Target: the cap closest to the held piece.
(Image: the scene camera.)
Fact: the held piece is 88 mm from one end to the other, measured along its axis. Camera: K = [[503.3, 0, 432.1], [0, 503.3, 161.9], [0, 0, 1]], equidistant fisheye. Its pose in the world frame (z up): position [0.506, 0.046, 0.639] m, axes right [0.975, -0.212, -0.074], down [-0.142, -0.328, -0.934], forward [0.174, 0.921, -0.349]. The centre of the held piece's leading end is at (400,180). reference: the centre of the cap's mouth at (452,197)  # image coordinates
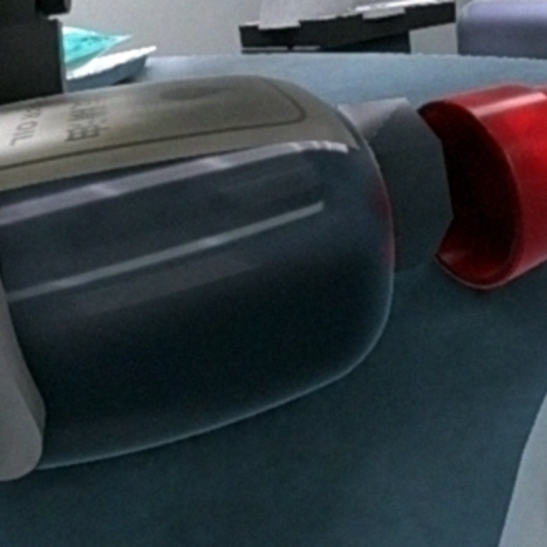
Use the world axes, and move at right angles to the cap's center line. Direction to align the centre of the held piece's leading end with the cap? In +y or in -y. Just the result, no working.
-y

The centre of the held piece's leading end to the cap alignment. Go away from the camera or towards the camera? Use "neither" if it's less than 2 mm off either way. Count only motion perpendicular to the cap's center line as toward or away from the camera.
neither

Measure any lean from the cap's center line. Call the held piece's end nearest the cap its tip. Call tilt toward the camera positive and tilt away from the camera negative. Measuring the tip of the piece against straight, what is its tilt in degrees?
-2°

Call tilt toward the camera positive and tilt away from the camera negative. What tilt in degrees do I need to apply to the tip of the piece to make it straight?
+2°

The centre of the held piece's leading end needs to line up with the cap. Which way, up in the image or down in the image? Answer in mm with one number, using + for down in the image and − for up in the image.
+5.1

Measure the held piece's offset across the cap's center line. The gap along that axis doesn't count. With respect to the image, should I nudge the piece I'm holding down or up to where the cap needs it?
down

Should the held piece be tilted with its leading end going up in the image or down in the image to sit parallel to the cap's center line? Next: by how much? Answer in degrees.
up, 5°

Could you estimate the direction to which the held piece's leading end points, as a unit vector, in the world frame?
[0.91, 0.40, -0.10]

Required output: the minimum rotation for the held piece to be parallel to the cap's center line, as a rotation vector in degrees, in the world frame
[2, -5, 1]
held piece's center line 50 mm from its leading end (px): (57,252)
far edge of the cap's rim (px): (412,209)
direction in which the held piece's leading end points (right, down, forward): [0.81, -0.16, 0.56]
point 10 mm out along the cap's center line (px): (400,216)
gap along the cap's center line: 7.7 mm
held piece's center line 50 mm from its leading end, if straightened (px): (67,287)
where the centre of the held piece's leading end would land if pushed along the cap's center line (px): (440,167)
